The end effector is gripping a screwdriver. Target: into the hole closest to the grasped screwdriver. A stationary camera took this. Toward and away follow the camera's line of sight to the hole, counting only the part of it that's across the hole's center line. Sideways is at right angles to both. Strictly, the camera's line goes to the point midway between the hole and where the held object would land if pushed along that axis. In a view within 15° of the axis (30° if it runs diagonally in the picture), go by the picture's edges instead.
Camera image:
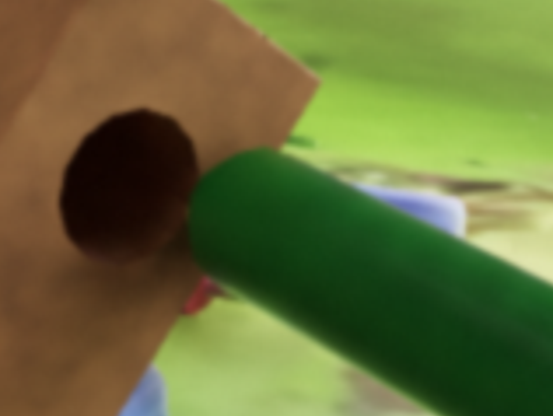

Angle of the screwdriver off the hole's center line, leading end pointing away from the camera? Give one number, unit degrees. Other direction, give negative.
-1

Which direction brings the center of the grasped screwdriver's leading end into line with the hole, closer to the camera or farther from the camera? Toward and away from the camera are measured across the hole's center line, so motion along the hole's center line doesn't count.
closer

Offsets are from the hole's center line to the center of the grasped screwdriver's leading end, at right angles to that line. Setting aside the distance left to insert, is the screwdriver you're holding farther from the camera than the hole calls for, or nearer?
Farther
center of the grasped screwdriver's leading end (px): x=221, y=202
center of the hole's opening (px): x=130, y=188
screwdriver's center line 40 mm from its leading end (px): x=465, y=334
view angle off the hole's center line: 39 deg
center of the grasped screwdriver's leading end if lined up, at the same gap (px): x=133, y=189
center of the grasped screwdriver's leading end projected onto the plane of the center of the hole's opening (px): x=218, y=200
